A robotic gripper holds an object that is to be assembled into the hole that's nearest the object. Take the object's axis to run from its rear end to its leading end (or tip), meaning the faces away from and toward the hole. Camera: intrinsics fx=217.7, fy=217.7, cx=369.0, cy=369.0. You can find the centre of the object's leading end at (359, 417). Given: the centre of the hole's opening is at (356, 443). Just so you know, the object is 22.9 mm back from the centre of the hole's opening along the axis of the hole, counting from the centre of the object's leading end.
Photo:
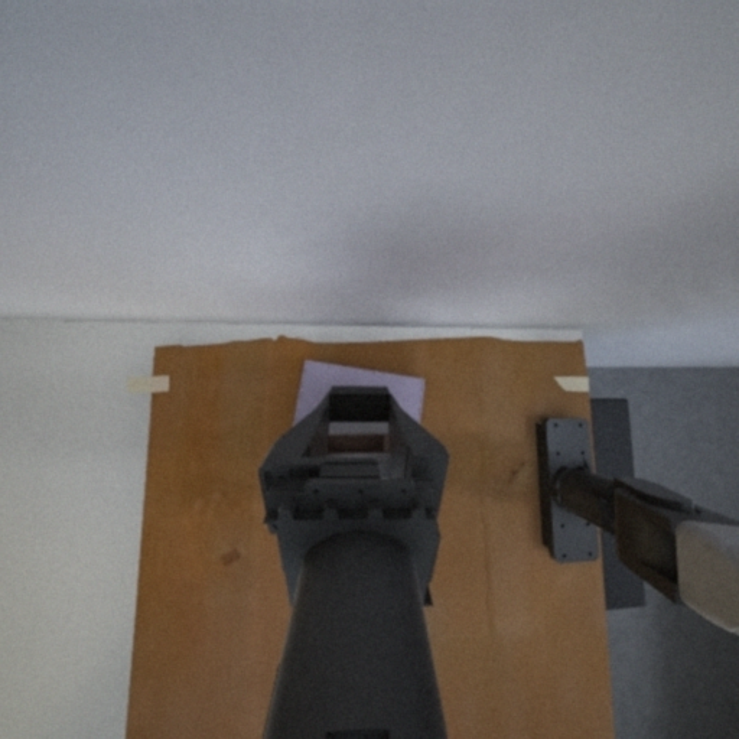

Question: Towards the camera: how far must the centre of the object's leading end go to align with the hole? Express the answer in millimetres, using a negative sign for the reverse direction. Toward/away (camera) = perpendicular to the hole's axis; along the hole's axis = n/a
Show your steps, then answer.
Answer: Leading end at (359, 417), hole at (356, 443)
Gap along the axis ≈ 22.9 mm
Pushed straight in, it lands at (358, 439)
Its miss has a component of 4.1 px farther from the camera
Scale that way ≈ 0.72 px/mm
Offset = 4.1 / 0.72 = 5.7 mm
Answer: 5.7

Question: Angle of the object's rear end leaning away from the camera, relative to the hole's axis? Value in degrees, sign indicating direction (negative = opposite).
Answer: 2

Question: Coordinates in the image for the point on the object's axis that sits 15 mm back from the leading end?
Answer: (359, 401)

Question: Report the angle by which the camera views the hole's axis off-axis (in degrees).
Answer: 52

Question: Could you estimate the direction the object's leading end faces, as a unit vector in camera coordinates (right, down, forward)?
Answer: [-0.03, 0.95, 0.30]

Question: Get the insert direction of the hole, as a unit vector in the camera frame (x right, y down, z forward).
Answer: [-0.04, 0.94, 0.34]

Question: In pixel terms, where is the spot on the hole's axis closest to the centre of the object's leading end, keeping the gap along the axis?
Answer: (357, 420)

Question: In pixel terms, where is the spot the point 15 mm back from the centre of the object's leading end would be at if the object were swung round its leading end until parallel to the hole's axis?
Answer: (359, 401)
